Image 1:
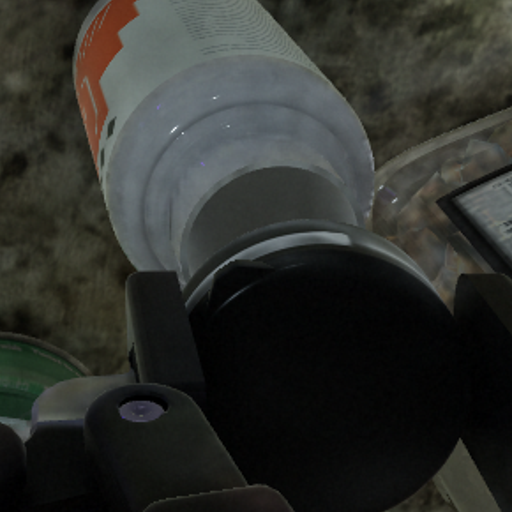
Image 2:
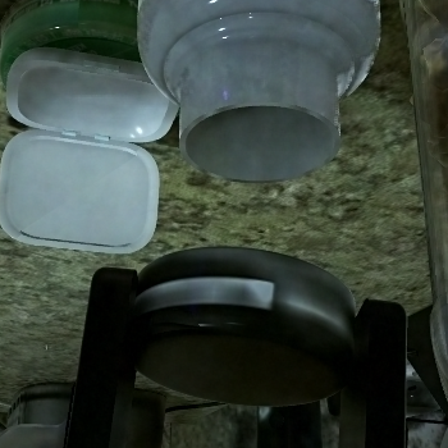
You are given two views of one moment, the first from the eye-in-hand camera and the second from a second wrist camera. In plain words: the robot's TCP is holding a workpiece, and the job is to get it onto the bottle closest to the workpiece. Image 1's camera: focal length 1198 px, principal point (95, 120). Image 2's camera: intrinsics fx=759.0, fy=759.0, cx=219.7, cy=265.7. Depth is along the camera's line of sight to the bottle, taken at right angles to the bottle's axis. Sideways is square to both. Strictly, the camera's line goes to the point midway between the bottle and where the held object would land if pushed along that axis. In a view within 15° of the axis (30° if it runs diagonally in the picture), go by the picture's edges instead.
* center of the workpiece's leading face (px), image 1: (305, 350)
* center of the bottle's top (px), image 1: (273, 247)
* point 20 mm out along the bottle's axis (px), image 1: (305, 306)
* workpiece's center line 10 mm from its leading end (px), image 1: (316, 383)
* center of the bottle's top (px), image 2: (259, 146)
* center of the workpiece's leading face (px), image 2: (244, 298)
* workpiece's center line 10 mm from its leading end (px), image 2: (238, 349)
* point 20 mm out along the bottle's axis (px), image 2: (260, 240)
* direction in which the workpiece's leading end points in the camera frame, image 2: [0.12, -0.88, 0.45]
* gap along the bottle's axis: 31.1 mm
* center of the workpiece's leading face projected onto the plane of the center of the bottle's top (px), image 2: (243, 148)
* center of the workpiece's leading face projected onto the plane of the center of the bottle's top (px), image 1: (255, 252)
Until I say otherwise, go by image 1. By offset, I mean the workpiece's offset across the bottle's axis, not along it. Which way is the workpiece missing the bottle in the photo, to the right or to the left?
It's missing it to the left.
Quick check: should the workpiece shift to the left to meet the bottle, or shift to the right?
It should shift to the right.
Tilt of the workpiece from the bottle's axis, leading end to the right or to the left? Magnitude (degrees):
3° right
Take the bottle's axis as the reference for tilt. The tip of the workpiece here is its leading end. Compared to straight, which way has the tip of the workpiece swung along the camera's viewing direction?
Away from the camera
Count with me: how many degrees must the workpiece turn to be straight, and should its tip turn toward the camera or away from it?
8 degrees, toward the camera.
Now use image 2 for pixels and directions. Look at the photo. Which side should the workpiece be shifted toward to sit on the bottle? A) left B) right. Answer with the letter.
B
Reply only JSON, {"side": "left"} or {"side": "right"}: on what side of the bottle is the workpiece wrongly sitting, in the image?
{"side": "left"}
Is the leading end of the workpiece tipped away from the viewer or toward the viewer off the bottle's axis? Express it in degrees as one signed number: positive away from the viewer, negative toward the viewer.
7
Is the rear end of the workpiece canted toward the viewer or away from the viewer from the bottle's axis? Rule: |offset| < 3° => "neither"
toward
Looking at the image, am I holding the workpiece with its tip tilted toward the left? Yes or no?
No
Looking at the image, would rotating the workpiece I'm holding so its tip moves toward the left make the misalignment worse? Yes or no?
No
